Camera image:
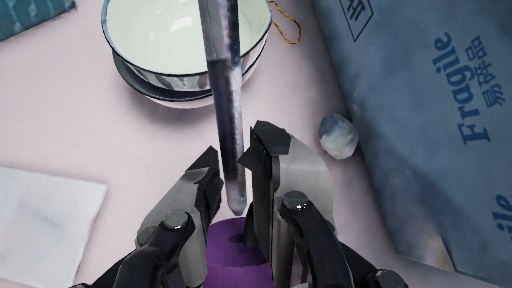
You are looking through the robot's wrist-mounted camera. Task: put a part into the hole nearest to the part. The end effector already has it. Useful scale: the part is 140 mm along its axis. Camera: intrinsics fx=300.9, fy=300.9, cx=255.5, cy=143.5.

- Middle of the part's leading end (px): [238, 214]
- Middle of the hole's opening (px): [240, 238]
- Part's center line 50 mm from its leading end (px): [232, 151]
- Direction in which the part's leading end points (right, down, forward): [0.02, 0.73, 0.68]
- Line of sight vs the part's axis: 34.1°
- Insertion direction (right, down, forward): [0.04, 0.97, 0.22]
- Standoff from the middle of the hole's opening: 15 mm
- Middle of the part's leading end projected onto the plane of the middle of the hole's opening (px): [239, 237]

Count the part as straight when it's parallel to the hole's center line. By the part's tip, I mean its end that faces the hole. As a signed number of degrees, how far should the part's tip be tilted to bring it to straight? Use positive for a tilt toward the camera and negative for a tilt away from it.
+30.1°

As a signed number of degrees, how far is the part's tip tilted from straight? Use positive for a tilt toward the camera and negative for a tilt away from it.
-30.1°

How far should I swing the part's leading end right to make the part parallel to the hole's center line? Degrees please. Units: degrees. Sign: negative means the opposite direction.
-1.2

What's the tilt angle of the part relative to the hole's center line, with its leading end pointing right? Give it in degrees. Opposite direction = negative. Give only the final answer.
1.2
